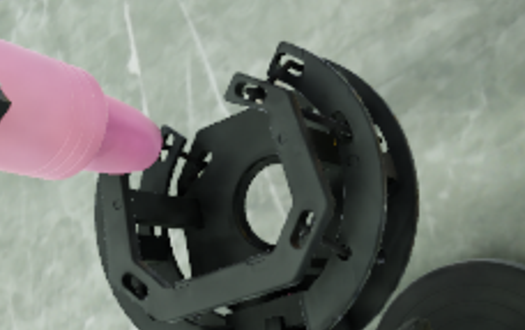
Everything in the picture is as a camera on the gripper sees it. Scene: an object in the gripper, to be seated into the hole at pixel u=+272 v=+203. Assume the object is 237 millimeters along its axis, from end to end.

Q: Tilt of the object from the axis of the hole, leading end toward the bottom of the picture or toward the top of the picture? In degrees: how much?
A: 1 deg down
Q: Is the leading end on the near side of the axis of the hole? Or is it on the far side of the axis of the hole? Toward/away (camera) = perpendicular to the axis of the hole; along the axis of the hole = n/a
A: far side
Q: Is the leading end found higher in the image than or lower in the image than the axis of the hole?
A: higher
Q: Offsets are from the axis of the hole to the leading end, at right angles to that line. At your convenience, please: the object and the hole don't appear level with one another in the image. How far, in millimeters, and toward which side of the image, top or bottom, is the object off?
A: Toward the top, 8.5 mm
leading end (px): (142, 145)
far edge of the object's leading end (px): (121, 140)
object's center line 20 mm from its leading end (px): (100, 133)
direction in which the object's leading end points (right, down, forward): [0.59, 0.23, 0.77]
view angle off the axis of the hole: 30 deg
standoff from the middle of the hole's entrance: 53.5 mm
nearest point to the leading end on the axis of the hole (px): (182, 184)
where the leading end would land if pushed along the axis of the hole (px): (234, 169)
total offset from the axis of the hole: 19.9 mm
